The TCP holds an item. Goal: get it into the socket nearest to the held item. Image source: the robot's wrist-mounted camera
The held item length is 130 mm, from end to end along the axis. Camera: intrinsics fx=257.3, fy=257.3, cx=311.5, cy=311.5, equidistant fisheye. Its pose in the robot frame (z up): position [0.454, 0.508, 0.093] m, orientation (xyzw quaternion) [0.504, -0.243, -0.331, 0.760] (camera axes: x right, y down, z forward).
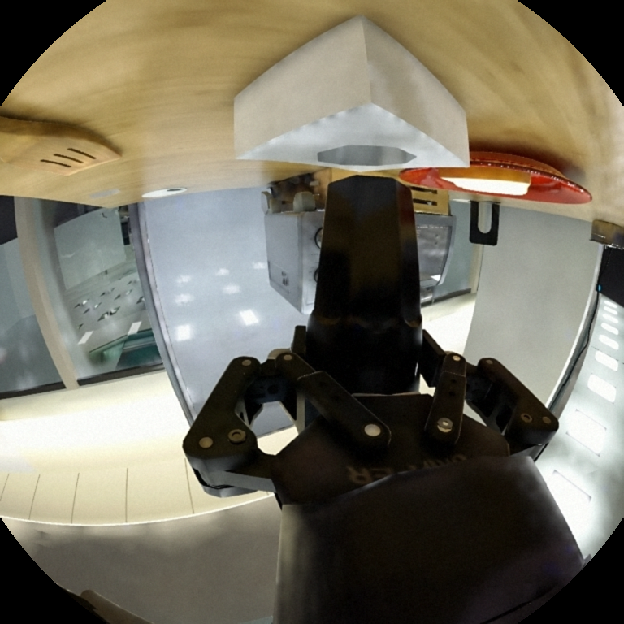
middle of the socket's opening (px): [365, 157]
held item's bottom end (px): [368, 190]
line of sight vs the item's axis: 69°
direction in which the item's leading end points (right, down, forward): [0.03, -0.99, -0.12]
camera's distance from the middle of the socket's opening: 16.0 cm
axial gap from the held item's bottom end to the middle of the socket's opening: 20 mm
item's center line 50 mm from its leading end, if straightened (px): [367, 267]
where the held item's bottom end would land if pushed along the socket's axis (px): [367, 160]
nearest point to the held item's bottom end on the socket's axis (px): [366, 189]
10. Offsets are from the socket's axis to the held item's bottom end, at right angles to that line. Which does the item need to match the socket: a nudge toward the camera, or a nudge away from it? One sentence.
It needs a nudge toward the camera.
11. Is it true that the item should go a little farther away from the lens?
No
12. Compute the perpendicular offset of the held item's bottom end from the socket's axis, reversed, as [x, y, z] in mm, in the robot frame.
[4.7, 8.3, 0.0]
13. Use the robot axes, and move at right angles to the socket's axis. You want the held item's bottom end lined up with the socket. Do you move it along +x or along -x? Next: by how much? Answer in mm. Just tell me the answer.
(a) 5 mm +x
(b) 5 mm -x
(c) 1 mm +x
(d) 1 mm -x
a
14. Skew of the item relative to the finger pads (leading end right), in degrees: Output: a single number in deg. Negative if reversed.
0
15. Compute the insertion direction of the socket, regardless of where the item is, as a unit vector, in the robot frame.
[0.00, 0.00, -1.00]
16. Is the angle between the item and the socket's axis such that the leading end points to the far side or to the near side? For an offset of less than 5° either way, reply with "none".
far side
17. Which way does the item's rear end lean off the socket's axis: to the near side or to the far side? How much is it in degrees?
near side, 16°
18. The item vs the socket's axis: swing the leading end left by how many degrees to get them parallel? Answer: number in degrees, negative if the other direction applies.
0
